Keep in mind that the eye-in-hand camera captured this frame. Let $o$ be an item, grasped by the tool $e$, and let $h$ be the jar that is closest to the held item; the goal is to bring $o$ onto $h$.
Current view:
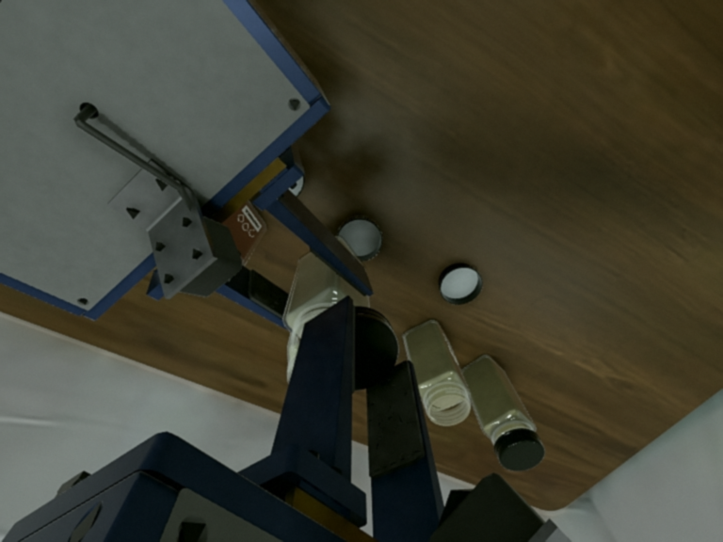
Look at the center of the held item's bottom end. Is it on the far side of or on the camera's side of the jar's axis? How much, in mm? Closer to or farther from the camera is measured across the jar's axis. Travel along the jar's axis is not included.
Camera's side, 7 mm

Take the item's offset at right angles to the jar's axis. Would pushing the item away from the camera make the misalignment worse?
No

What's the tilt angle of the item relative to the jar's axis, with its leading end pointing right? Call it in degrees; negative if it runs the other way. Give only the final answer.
-10

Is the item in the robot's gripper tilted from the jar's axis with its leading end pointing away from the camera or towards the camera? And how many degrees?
Away, 6°

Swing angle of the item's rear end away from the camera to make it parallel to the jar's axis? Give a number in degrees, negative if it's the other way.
6
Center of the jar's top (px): (326, 347)
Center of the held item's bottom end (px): (353, 342)
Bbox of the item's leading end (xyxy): [312, 305, 393, 377]
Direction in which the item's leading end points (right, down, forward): [-0.21, -0.34, 0.92]
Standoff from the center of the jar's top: 5 mm
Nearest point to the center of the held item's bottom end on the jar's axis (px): (325, 353)
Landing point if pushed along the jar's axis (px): (353, 336)
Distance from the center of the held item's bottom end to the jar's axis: 16 mm
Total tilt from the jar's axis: 11°
